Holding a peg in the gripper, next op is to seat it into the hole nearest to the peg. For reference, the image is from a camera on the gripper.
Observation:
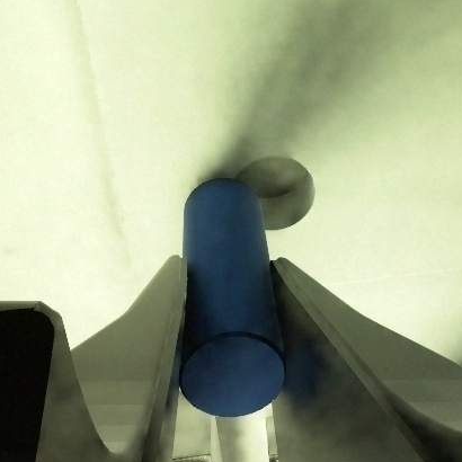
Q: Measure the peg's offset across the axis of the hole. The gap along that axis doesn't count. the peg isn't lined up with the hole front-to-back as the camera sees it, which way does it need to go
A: forward, toward the camera
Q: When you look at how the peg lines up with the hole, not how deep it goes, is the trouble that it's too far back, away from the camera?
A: Yes
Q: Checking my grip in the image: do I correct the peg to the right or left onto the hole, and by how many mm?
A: Right, 10 mm
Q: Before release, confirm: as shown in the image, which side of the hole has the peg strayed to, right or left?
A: Left
